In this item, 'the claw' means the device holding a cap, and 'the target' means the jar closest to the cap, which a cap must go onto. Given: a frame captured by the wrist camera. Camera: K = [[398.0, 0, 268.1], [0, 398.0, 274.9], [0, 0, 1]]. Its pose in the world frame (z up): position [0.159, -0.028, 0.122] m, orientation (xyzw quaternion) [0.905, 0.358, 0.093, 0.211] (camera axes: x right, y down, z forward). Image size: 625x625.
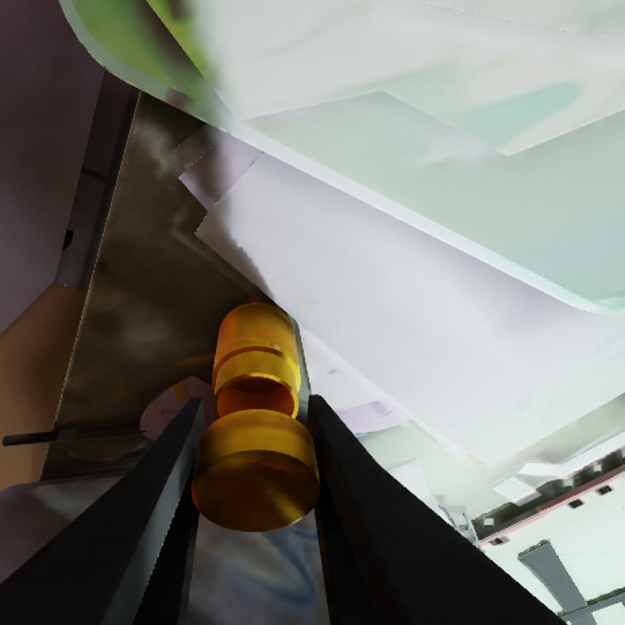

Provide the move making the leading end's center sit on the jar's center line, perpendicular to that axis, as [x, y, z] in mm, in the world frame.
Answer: [1.4, -1.9, 0.0]
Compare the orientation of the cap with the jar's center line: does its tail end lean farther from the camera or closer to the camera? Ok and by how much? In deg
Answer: 0°
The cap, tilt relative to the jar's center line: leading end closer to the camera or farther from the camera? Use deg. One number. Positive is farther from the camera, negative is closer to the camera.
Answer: 0
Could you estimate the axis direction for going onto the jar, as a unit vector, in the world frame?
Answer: [0.00, 0.00, -1.00]
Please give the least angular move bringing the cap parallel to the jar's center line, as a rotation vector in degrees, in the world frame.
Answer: [0, -1, 0]
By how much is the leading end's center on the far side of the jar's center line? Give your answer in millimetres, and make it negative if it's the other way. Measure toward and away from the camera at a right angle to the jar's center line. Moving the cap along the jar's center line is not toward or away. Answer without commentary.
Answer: -2.4
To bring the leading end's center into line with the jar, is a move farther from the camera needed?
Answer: Yes
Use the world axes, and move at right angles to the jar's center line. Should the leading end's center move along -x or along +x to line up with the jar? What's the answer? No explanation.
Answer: +x
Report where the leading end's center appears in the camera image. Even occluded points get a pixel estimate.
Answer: x=256, y=452
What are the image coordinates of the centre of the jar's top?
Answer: x=255, y=406
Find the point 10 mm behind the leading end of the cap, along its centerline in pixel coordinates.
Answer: x=256, y=490
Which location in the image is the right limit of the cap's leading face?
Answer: x=314, y=451
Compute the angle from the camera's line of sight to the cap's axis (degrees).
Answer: 51
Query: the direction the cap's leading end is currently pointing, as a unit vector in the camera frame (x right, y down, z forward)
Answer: [-0.03, -0.45, 0.89]
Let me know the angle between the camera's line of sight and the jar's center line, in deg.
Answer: 45
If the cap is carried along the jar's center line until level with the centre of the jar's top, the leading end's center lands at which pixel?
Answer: x=256, y=400
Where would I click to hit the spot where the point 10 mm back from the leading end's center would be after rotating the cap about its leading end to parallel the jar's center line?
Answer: x=255, y=490
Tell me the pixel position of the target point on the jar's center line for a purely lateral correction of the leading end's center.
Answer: x=255, y=459
